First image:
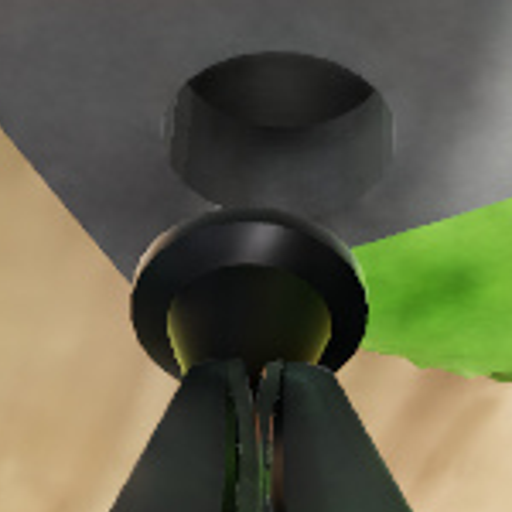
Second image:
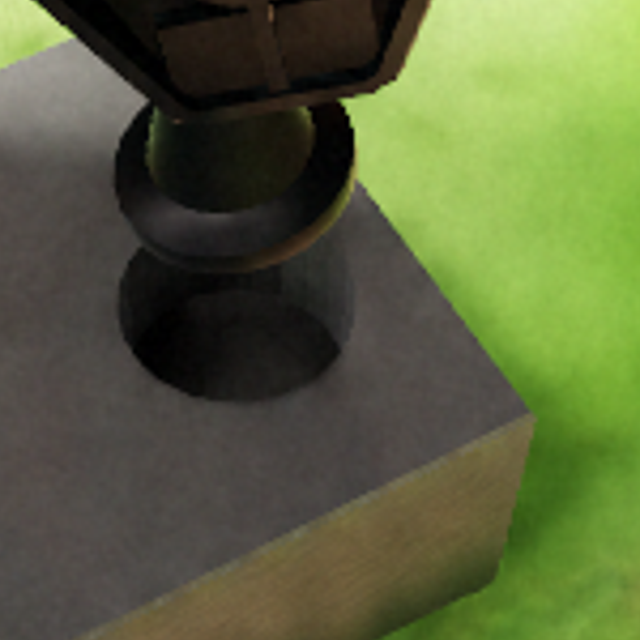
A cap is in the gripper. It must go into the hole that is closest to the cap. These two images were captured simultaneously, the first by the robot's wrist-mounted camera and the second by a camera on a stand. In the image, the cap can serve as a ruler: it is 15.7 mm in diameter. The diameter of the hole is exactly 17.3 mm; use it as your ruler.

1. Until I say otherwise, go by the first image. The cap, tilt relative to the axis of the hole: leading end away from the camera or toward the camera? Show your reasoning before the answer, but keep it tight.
Leading end at [250, 289]
10 mm back along its center line: [246, 391]
If it were straight, that would be at [243, 408]
The difference has a component of 15.1 px toward the camera
At about 9.24 px/mm, that's 15.1 / 9.24 = 1.6 mm
Its back end leans asin(1.6 / 10) = 9° that way, so its leading end points away from the camera
Answer: away
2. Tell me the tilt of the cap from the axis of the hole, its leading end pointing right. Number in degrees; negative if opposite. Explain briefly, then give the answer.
Leading end at [250, 289]
10 mm back along its center line: [246, 391]
If it were straight, that would be at [243, 408]
The difference has a component of 2.3 px right
At about 15.96 px/mm, that's 2.3 / 15.96 = 0.1 mm
Its back end leans asin(0.1 / 10) = 1° that way, so its leading end points left
Answer: -1
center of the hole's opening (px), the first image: [278, 139]
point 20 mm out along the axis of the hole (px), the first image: [269, 352]
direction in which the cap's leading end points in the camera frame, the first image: [0.03, -0.43, 0.90]
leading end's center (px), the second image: [239, 185]
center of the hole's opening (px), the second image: [236, 301]
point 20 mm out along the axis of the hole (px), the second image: [237, 108]
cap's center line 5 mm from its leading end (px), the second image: [226, 132]
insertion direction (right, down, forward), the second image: [0.03, 0.40, 0.92]
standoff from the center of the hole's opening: 14.5 mm
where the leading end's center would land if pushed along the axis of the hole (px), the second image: [238, 318]
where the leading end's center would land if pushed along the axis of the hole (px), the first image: [258, 139]
